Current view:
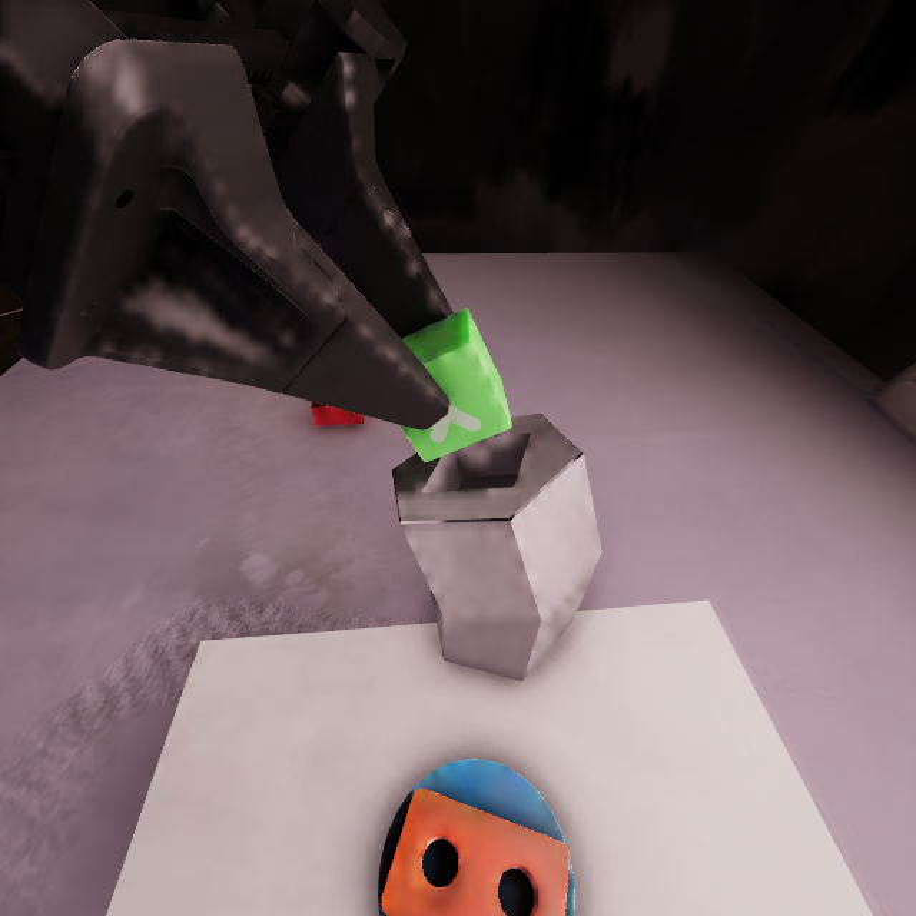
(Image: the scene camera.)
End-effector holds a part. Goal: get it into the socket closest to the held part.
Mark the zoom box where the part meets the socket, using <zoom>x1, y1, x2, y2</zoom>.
<zoom>350, 310, 600, 560</zoom>
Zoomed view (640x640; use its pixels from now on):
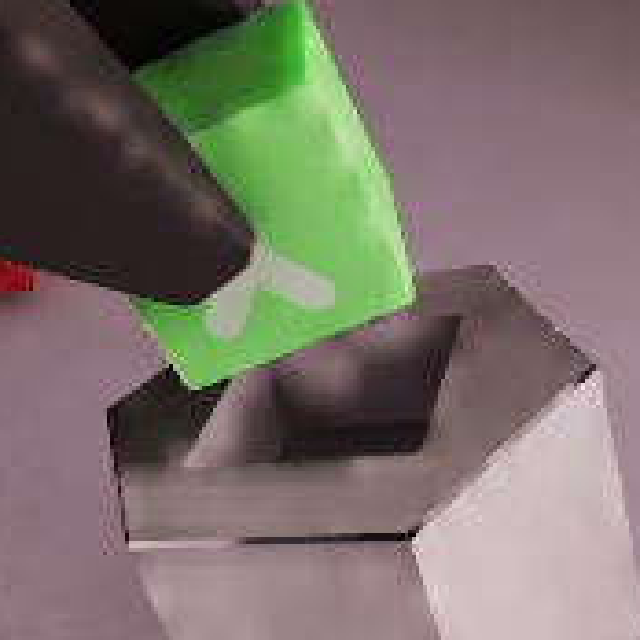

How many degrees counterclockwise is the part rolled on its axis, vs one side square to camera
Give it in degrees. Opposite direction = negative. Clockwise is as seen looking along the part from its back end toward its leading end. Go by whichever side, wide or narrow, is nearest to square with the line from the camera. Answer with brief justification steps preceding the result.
Across its leading end, its midline runs from (194, 327) to (403, 240)
Square to the camera, that would run from (196, 340) to (397, 228)
So it's rolled about 13° clockwise
=> -13

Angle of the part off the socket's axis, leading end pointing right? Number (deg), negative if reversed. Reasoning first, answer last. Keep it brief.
Leading end at (296, 285)
20 mm back along its center line: (217, 143)
If it were straight, that would be at (244, 126)
The difference has a component of 30.2 px left
At about 9.23 px/mm, that's 30.2 / 9.23 = 3.3 mm
Its back end leans asin(3.3 / 20) = 9° that way, so its leading end points right
=> 9

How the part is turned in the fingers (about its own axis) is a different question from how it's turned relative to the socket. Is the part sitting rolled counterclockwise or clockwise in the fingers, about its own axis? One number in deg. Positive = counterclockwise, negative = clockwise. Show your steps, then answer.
Across its leading end, its midline runs from (194, 327) to (403, 240)
Square in the fingers, that would run from (197, 313) to (403, 254)
So it's rolled about 13° counterclockwise
=> 13

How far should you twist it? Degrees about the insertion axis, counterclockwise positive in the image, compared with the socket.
-16

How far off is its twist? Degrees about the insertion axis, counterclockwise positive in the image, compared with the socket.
+16

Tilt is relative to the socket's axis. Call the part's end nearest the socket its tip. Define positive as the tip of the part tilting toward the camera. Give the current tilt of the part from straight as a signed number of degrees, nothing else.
-5
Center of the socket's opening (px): (327, 388)
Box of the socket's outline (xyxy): [180, 313, 463, 469]
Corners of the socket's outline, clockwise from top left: (256, 336), (463, 313), (420, 453), (180, 469)
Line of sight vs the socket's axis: 60 degrees
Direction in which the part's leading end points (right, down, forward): [0.43, 0.72, 0.54]
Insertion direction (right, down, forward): [0.29, 0.82, 0.48]
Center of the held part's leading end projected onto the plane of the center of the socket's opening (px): (330, 389)
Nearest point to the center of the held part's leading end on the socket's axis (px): (293, 284)
